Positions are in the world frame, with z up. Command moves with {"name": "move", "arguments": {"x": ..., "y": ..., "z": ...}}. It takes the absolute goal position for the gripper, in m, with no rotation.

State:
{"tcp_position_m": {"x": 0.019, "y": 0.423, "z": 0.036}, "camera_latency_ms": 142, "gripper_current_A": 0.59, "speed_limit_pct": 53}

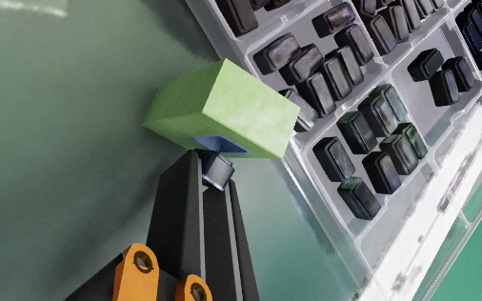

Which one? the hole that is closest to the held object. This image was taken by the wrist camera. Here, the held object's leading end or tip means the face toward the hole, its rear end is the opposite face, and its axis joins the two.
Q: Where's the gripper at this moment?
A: {"x": 0.019, "y": 0.423, "z": 0.036}
